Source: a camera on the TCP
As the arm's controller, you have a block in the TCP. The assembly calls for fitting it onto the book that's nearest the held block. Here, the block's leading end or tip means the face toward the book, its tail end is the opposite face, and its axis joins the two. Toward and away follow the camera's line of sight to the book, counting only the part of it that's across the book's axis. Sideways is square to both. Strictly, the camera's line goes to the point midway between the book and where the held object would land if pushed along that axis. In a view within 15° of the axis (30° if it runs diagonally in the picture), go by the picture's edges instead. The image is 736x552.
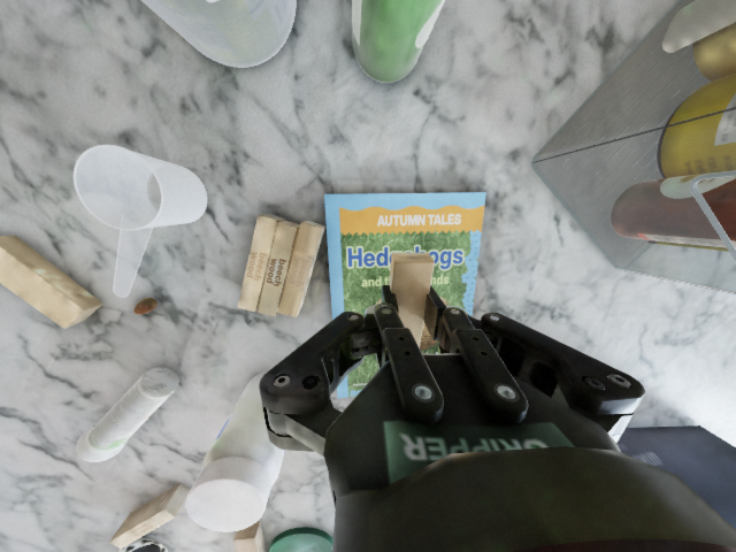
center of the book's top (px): (404, 306)
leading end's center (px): (404, 299)
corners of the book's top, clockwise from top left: (323, 193), (486, 191), (464, 390), (336, 399)
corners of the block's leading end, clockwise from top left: (391, 251), (429, 252), (415, 337), (384, 337)
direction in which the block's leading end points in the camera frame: [-0.01, -0.48, 0.88]
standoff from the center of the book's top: 34.6 mm
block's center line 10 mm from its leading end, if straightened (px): (407, 304)
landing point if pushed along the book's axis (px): (395, 285)

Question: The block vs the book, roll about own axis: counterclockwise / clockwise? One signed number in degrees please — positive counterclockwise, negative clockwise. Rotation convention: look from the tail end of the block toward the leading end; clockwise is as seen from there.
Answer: -2

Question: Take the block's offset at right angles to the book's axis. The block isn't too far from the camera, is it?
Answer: No, it isn't.

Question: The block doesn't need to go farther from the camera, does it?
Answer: Yes, it does.

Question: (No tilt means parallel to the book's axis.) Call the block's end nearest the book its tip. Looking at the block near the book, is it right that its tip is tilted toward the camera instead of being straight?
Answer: Yes

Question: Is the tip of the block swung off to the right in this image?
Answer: Yes.
